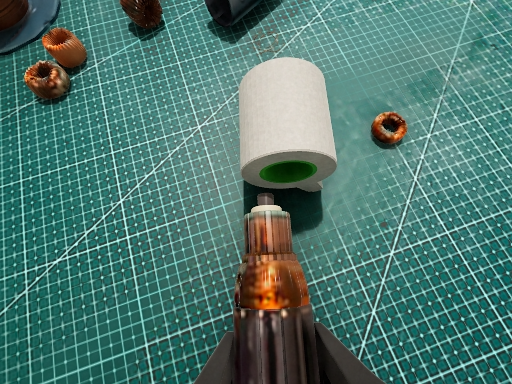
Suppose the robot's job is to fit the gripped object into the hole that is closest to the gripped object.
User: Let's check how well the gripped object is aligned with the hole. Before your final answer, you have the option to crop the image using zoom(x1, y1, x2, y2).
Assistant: zoom(120, 104, 400, 384)
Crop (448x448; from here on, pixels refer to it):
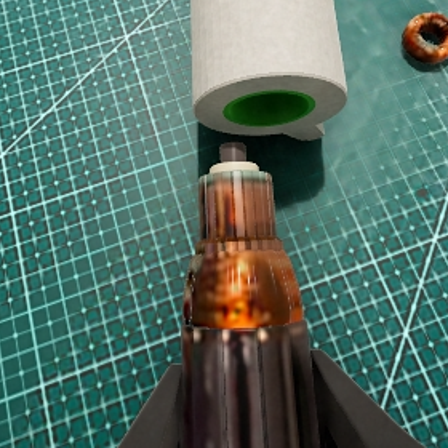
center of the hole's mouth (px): [269, 110]
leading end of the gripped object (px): [232, 145]
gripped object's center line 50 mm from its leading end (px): [244, 351]
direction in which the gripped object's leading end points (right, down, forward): [-0.05, -0.96, 0.29]
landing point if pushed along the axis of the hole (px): [231, 120]
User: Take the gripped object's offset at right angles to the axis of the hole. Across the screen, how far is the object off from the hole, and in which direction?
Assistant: 10.2 mm to the left
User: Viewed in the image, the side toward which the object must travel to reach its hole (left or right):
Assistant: Right
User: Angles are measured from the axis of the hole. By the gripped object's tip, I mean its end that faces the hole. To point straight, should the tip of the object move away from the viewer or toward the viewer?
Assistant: away
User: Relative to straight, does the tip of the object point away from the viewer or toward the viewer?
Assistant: toward
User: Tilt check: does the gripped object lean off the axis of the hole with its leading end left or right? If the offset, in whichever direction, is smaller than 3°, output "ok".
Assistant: ok
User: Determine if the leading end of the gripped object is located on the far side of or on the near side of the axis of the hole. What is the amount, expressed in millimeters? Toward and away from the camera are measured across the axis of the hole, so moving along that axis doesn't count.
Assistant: far side, 4.9 mm
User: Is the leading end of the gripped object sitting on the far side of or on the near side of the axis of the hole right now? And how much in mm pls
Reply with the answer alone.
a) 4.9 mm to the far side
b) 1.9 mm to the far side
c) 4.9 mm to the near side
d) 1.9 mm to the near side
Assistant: a
